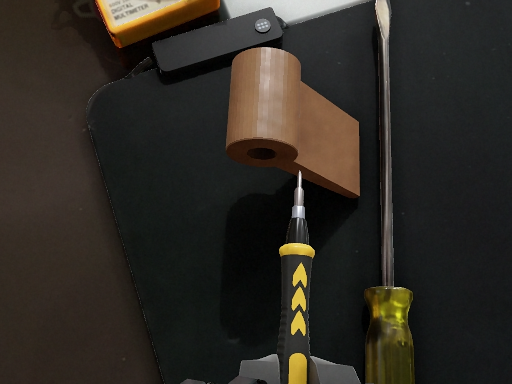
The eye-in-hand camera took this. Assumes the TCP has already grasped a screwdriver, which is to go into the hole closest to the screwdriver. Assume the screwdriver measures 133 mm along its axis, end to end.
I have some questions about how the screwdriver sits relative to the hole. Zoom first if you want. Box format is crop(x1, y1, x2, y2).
crop(210, 100, 410, 300)
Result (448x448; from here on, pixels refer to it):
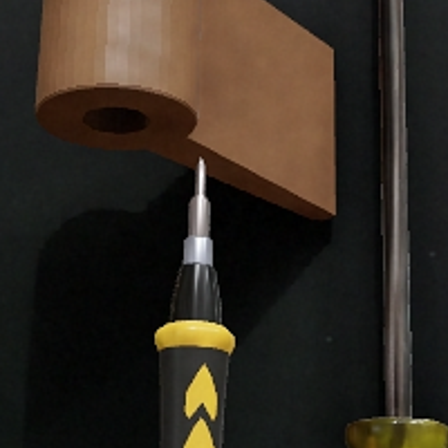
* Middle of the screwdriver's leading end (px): (201, 158)
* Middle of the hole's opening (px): (116, 120)
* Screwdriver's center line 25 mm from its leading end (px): (196, 283)
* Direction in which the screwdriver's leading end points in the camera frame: [0.06, -0.95, 0.31]
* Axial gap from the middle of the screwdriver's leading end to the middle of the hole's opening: 10.1 mm
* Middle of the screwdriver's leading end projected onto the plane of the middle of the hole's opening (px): (202, 110)
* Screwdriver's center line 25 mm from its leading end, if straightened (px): (197, 282)
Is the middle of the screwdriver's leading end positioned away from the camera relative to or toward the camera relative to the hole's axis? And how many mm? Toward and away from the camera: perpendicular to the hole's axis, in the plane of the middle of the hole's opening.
6.7 mm toward
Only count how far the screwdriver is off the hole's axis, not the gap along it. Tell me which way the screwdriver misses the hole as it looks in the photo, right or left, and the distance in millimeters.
Right, 17.1 millimeters
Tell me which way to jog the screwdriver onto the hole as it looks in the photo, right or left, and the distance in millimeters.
Left, 17.1 millimeters
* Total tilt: 1°
